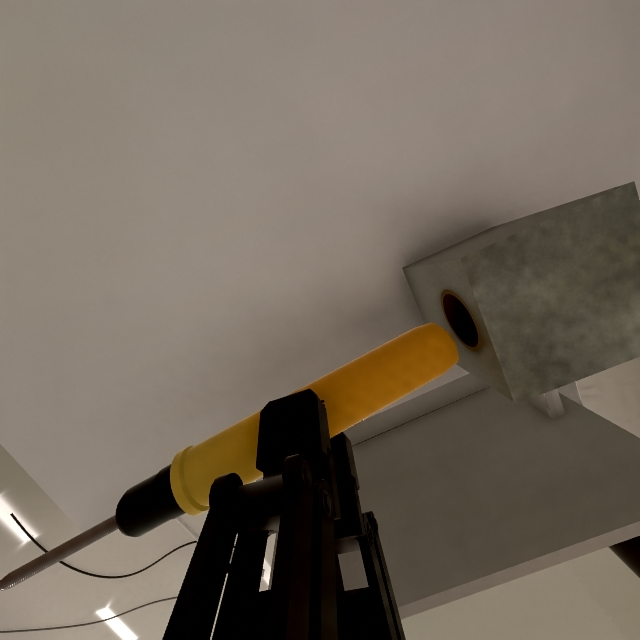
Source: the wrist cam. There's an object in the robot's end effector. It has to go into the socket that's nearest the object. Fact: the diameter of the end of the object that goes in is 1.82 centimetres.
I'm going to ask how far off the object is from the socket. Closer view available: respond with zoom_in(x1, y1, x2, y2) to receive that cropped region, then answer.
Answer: zoom_in(290, 200, 530, 440)
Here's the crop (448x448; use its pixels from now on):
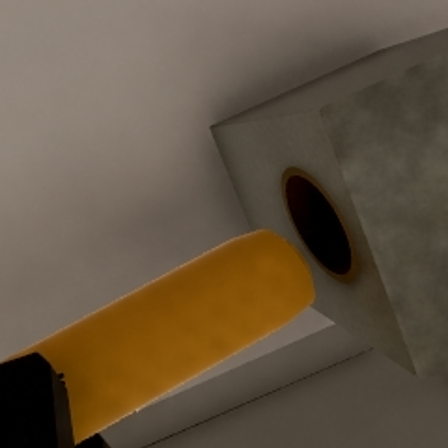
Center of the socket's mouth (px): [315, 224]
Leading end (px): [292, 261]
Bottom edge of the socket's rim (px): [343, 274]
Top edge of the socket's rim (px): [289, 177]
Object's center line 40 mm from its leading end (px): [104, 365]
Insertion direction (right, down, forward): [0.91, -0.40, -0.09]
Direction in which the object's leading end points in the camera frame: [0.88, -0.47, 0.04]
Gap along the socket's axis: 6.0 mm
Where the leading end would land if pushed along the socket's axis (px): [323, 248]
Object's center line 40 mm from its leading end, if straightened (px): [96, 343]
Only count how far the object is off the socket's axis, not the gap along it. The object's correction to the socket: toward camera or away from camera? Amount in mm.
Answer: Toward camera, 2.5 mm.
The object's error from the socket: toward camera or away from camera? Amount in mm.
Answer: Away from camera, 2.5 mm.
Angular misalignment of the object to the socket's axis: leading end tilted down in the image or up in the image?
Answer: Up
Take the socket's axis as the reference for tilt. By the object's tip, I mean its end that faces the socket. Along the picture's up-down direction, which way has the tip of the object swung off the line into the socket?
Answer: Upward
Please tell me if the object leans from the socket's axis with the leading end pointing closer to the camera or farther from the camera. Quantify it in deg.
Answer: Farther, 7°
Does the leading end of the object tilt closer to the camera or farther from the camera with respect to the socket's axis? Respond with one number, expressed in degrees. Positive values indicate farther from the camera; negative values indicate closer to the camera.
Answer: +7
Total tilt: 9°
